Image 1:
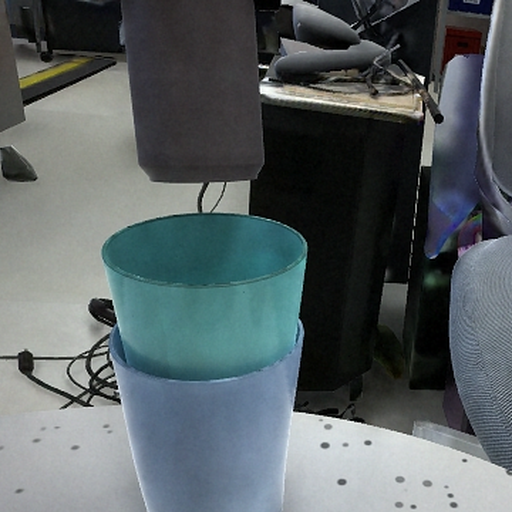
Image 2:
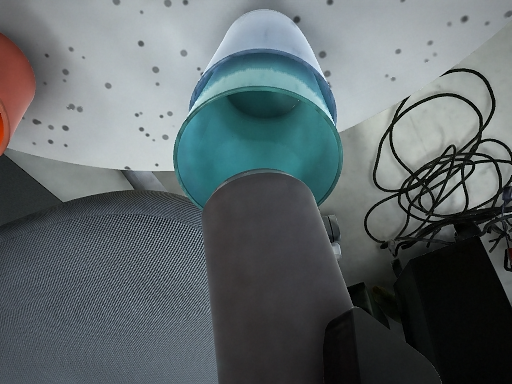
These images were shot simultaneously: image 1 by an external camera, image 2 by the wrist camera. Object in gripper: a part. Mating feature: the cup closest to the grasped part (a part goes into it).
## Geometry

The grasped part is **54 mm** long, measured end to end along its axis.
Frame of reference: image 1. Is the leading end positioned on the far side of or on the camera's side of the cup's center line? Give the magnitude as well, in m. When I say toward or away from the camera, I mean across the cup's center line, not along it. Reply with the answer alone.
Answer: camera's side, 0.0004 m
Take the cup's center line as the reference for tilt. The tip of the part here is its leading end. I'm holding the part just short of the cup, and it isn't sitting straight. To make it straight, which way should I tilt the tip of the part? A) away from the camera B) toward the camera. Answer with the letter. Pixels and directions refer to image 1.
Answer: A
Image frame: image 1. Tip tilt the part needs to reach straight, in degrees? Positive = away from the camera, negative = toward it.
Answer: +14°
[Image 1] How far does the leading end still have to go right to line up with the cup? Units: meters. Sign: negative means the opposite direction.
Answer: +0.0004
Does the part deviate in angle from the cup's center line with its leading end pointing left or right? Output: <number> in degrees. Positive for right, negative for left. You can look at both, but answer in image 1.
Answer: +2
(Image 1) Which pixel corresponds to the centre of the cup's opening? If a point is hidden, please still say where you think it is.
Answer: (209, 245)
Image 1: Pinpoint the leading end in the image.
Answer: (204, 179)
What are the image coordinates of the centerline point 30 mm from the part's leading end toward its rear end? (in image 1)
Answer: (193, 45)
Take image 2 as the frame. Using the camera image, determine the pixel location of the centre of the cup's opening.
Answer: (257, 165)
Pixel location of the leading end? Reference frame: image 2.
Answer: (256, 202)
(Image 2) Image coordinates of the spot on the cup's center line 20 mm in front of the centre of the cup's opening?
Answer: (255, 212)
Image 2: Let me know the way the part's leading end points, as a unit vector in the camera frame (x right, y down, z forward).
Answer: [-0.17, -0.72, 0.67]
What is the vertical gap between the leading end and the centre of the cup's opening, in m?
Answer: 0.0172 m
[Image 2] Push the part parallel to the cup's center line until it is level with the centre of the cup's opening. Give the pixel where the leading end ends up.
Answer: (257, 164)
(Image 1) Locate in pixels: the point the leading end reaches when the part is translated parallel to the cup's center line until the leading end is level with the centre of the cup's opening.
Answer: (208, 246)
